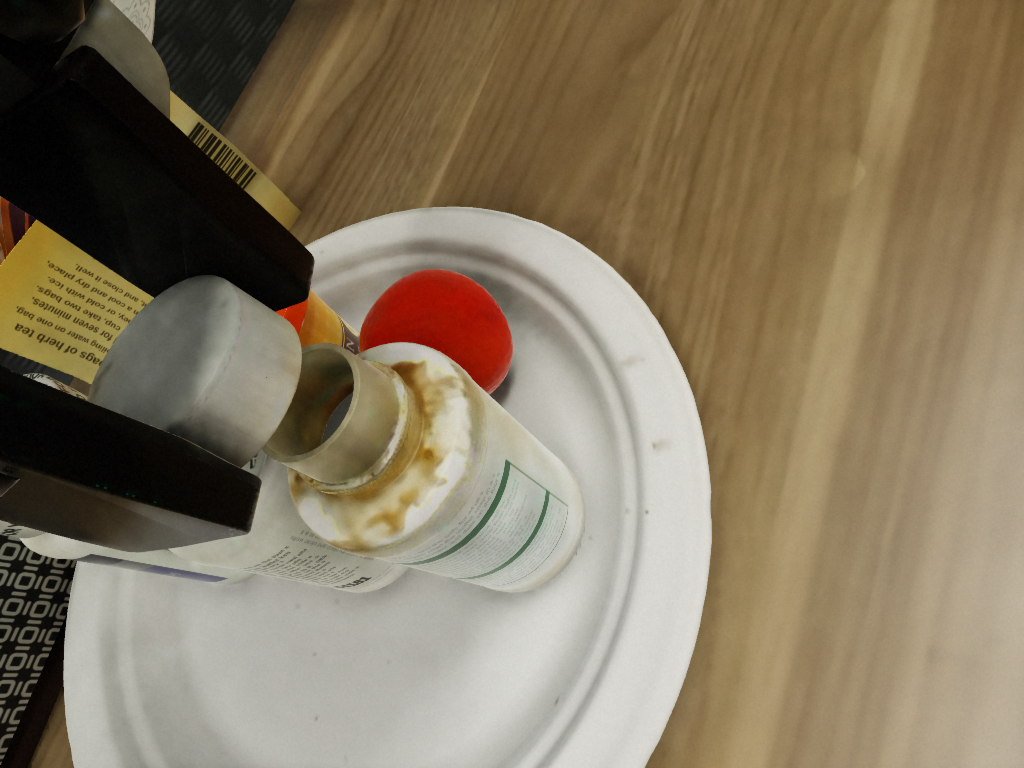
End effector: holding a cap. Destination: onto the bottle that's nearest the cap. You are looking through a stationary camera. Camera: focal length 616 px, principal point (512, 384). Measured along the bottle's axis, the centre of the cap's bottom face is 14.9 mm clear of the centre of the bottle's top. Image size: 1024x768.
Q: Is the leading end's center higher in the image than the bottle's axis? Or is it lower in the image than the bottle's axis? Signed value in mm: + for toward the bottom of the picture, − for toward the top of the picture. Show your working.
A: Leading end at (228, 397), bottle at (304, 399)
Gap along the axis ≈ 14.9 mm
Pushed straight on, it lands at (300, 433)
Its miss has a component of 31.5 px toward the bottom of the picture
Scale that way ≈ 6.3 px/mm
Offset = 31.5 / 6.3 = 5.0 mm
So: +5.0
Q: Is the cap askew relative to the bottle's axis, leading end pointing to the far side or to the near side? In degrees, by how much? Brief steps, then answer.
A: Leading end at (228, 397)
10 mm back along its center line: (165, 364)
If it were straight, that would be at (167, 367)
The difference has a component of 3.9 px to the far side
At about 4.59 px/mm, that's 3.9 / 4.59 = 0.8 mm
Its rear end leans asin(0.8 / 10) = 5° that way, so its leading end points to the near side
So: 5° to the near side
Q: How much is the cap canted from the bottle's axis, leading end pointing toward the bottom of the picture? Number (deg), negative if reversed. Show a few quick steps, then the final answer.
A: Leading end at (228, 397)
10 mm back along its center line: (165, 364)
If it were straight, that would be at (167, 367)
The difference has a component of 2.3 px toward the top of the picture
At about 8.13 px/mm, that's 2.3 / 8.13 = 0.3 mm
Its rear end leans asin(0.3 / 10) = 2° that way, so its leading end points toward the bottom of the picture
So: +2
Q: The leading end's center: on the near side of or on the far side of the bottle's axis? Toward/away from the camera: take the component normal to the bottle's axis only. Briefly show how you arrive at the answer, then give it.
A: Leading end at (228, 397), bottle at (304, 399)
Gap along the axis ≈ 14.9 mm
Pushed straight on, it lands at (300, 433)
Its miss has a component of 13.3 px to the near side
Scale that way ≈ 4.34 px/mm
Offset = 13.3 / 4.34 = 3.1 mm
So: near side
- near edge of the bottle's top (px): (348, 421)
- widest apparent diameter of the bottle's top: 133 px
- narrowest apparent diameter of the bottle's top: 90 px
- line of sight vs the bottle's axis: 48°
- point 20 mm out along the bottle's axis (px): (207, 345)
